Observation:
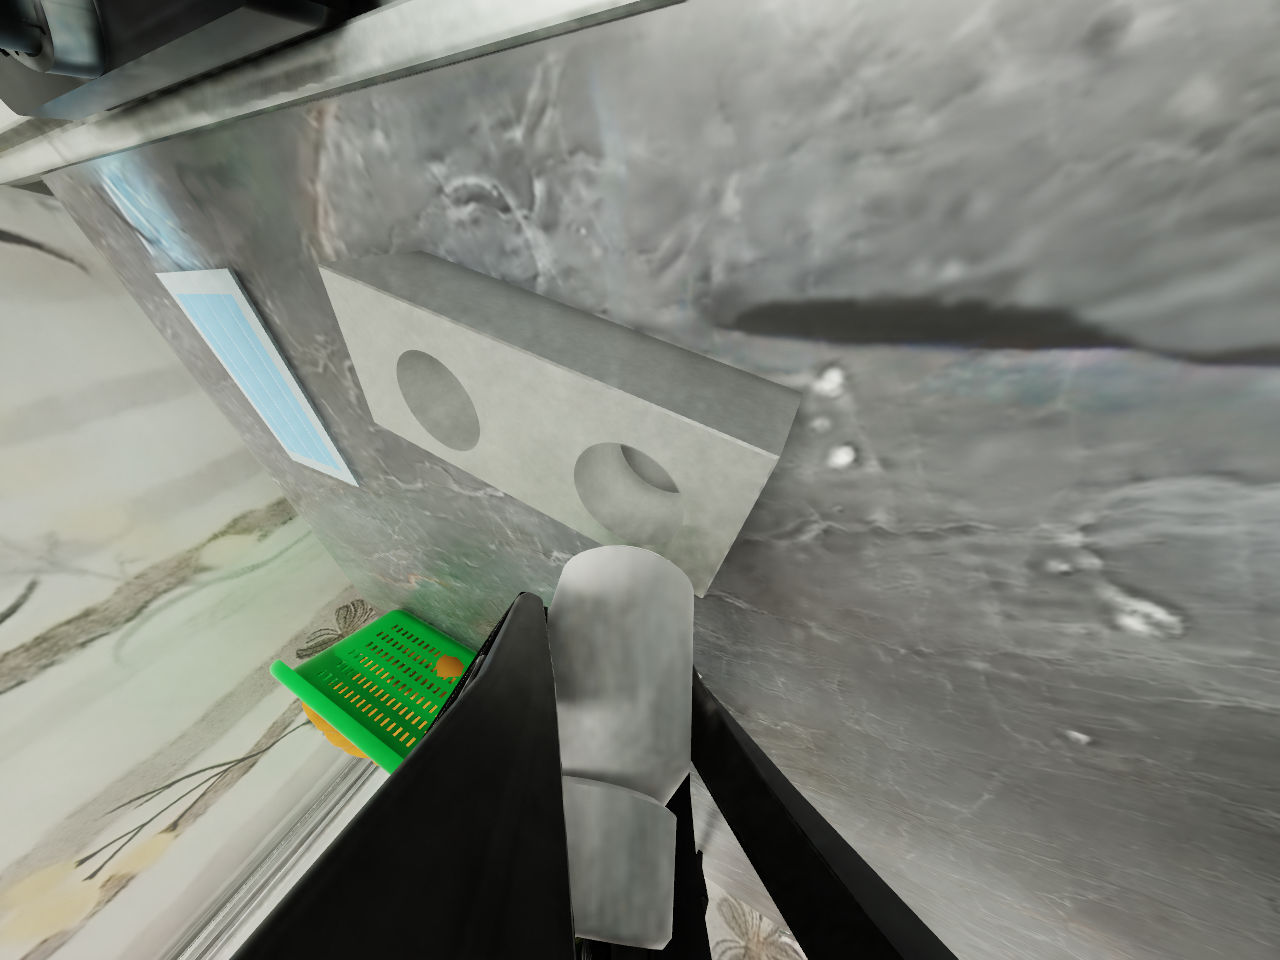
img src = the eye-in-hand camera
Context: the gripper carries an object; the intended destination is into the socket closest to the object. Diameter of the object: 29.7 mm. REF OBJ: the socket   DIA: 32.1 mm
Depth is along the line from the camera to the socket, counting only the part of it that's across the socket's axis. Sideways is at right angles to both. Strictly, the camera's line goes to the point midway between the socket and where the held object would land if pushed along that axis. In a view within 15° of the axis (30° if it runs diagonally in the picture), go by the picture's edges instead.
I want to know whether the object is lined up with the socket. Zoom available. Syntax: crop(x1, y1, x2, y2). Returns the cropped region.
crop(340, 350, 950, 960)
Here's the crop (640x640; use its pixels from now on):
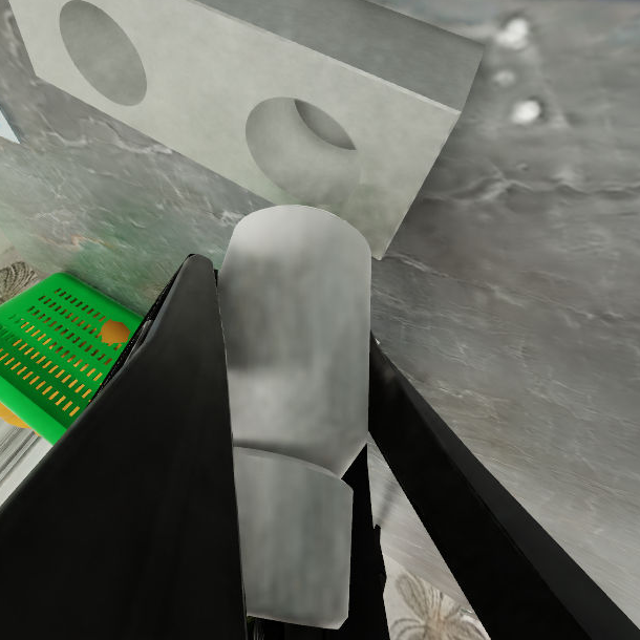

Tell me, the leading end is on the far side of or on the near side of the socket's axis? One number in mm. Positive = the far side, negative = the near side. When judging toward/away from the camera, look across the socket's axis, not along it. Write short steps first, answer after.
Leading end at (302, 243), socket at (299, 154)
Gap along the axis ≈ 18.2 mm
Pushed straight in, it lands at (336, 190)
Its miss has a component of 7.2 px to the far side
Scale that way ≈ 2.67 px/mm
Offset = 7.2 / 2.67 = 2.7 mm
Final answer: 2.7

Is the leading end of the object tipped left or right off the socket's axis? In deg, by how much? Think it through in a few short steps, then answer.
Leading end at (302, 243)
30 mm back along its center line: (273, 403)
If it were straight, that would be at (215, 379)
The difference has a component of 60.8 px right
At about 6.29 px/mm, that's 60.8 / 6.29 = 9.7 mm
Its rear end leans asin(9.7 / 30) = 19° that way, so its leading end points left
Final answer: left, 19°

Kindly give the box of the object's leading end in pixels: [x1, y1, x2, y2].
[237, 199, 368, 279]

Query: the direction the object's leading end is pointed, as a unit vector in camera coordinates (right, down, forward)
[0.13, -0.64, 0.75]
